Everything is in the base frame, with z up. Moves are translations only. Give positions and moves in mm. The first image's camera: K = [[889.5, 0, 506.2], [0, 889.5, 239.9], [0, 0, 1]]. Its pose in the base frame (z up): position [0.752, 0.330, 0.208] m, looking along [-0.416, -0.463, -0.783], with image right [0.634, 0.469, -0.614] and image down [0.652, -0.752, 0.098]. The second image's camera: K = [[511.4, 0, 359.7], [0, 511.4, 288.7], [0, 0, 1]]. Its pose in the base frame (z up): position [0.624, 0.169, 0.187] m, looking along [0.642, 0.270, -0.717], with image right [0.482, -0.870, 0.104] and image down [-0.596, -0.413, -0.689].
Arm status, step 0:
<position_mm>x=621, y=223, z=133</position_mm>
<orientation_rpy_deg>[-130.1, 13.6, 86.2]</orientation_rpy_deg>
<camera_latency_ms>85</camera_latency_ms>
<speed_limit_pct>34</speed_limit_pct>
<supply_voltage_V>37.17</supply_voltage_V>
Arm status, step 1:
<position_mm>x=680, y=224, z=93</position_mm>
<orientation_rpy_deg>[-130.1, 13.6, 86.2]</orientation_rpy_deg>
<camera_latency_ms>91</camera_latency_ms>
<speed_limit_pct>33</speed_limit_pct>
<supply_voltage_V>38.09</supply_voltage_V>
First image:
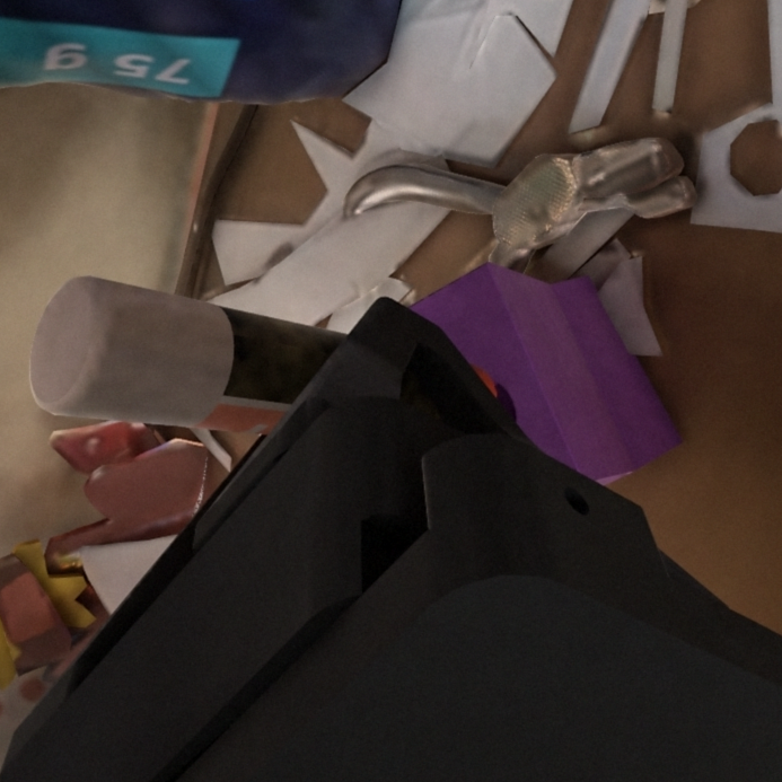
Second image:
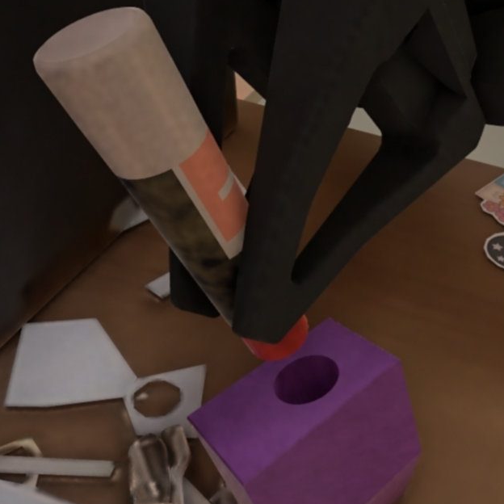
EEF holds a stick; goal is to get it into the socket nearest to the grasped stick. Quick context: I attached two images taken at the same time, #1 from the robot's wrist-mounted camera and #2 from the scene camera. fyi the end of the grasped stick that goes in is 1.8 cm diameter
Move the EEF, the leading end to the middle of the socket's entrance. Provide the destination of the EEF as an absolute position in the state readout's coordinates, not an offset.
x=679, y=214, z=82
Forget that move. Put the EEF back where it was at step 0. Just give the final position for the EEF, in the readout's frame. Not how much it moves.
x=621, y=223, z=133
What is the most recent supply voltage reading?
38.09 V
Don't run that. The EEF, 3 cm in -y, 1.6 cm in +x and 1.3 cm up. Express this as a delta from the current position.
x=16, y=-30, z=13
